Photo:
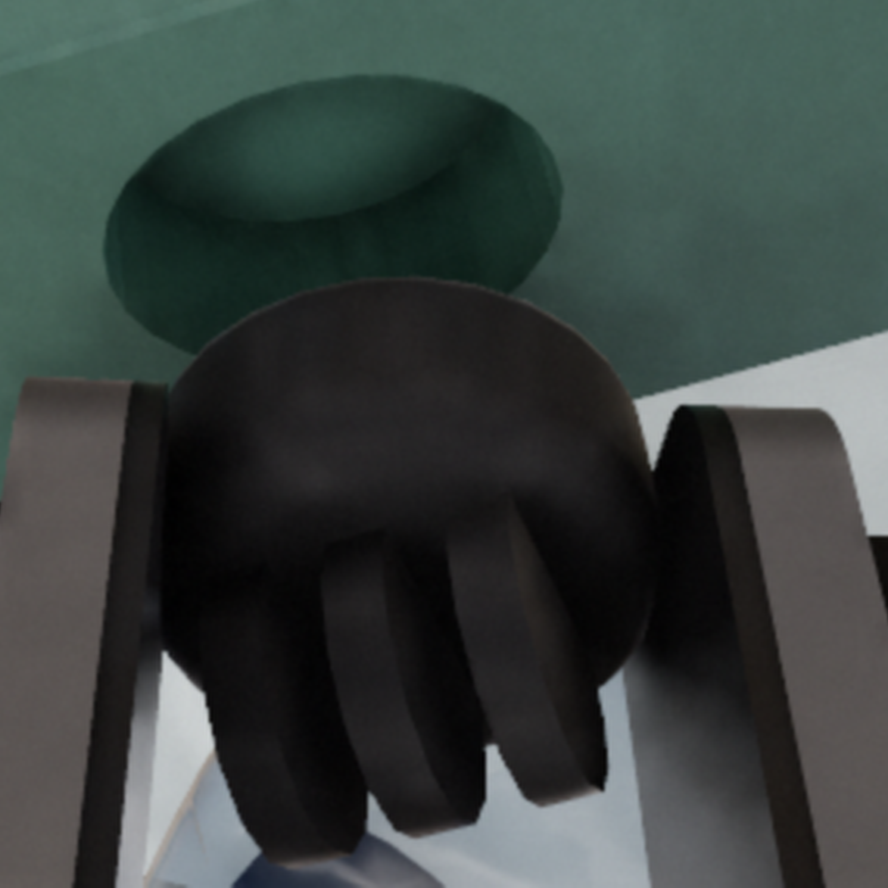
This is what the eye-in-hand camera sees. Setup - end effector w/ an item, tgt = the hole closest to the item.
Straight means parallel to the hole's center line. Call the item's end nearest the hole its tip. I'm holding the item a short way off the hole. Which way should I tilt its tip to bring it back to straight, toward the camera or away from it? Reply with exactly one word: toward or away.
toward
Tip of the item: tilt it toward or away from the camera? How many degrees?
Toward, 14°
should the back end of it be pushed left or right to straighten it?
right
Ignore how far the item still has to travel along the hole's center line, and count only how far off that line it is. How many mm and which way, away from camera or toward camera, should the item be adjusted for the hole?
1.5 mm toward the camera.
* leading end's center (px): (395, 460)
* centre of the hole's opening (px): (335, 235)
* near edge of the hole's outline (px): (304, 81)
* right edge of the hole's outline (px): (563, 190)
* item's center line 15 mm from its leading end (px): (407, 694)
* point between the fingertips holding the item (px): (414, 613)
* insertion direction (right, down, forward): [-0.14, -0.69, 0.71]
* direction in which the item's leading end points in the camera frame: [0.00, -0.52, 0.86]
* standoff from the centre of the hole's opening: 14.8 mm
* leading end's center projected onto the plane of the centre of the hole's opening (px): (353, 247)
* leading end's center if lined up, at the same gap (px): (377, 450)
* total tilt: 15 deg
